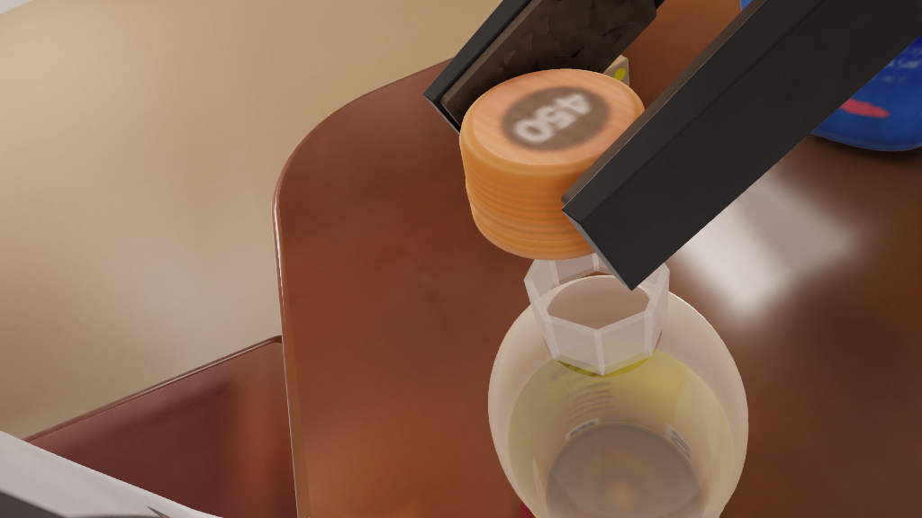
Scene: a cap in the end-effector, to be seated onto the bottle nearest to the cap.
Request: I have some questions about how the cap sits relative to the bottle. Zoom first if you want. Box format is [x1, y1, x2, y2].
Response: [330, 70, 720, 460]
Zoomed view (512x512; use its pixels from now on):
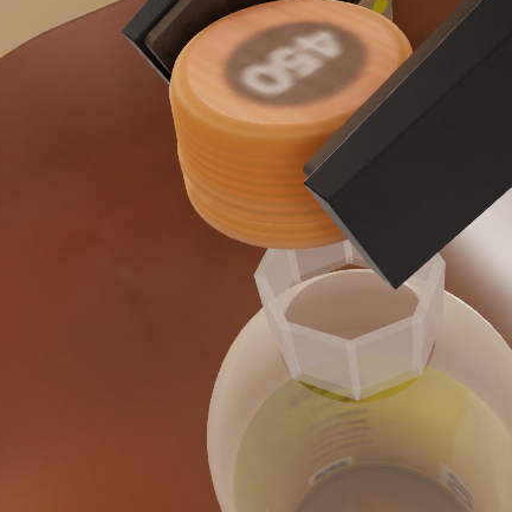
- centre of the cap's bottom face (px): (294, 168)
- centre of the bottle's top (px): (346, 268)
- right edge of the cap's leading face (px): (409, 155)
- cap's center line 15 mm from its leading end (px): (289, 82)
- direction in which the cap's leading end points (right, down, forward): [0.17, 0.65, 0.74]
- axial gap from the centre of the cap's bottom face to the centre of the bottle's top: 10.4 mm
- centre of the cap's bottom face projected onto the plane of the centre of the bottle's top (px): (303, 214)
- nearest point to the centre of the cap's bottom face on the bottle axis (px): (340, 222)
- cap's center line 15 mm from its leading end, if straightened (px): (280, 87)
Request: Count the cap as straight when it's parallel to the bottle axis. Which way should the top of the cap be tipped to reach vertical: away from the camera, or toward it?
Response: toward
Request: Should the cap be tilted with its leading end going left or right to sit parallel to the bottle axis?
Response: right
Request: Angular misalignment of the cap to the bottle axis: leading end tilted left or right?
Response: left
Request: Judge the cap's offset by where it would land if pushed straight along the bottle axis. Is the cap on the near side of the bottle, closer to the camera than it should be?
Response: No
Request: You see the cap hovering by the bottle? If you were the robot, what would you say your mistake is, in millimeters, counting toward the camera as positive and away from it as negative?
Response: -11.4 mm
